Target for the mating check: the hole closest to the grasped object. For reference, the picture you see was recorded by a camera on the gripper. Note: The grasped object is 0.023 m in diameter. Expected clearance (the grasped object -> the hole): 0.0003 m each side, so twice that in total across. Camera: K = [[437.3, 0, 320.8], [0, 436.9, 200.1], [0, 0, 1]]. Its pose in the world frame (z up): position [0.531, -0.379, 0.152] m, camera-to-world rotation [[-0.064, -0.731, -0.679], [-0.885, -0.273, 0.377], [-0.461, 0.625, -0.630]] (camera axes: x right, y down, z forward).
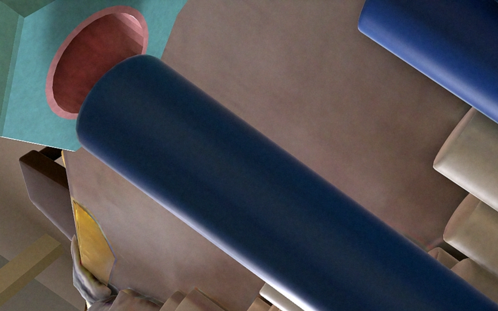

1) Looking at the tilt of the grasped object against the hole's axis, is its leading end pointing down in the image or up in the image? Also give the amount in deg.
0°
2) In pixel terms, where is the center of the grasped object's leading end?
x=120, y=102
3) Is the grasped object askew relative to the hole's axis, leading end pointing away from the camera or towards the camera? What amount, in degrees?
2° away
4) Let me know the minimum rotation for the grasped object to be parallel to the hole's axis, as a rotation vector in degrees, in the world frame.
[1, 0, -2]
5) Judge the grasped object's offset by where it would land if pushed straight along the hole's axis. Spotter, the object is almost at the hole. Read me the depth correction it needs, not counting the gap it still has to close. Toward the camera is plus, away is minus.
-1.8 mm
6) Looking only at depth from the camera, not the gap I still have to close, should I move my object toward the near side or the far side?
Toward the far side.
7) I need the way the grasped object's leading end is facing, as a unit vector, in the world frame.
[0.46, 0.89, -0.01]
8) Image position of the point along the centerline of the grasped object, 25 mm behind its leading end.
x=220, y=175
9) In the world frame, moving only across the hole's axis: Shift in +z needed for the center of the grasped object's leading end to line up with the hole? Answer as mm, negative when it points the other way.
-4.1
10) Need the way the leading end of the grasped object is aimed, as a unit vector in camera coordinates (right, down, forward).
[-0.81, -0.59, 0.03]
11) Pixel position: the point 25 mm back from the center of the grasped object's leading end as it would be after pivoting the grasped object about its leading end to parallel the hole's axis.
x=221, y=176
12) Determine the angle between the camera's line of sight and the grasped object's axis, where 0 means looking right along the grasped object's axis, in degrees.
62
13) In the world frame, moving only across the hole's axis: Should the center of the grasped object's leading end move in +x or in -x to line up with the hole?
+x
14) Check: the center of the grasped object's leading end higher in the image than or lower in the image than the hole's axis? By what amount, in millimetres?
3.7 mm lower
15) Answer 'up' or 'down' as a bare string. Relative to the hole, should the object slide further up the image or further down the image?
up
